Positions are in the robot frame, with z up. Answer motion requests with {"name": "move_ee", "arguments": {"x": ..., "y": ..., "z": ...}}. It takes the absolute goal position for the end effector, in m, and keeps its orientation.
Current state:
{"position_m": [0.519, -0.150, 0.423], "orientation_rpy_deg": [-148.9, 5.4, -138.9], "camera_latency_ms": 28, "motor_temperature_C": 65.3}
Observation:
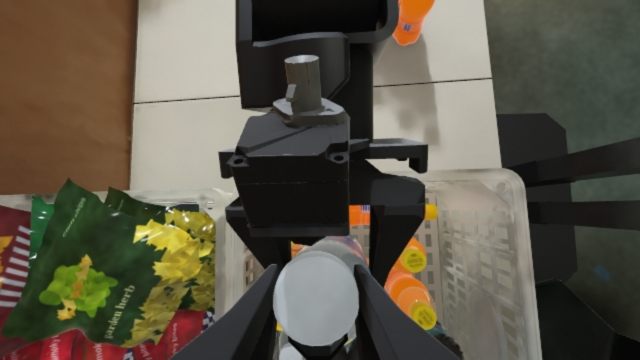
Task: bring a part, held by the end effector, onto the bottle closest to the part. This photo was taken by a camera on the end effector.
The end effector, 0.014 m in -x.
{"name": "move_ee", "arguments": {"x": 0.505, "y": -0.150, "z": 0.423}}
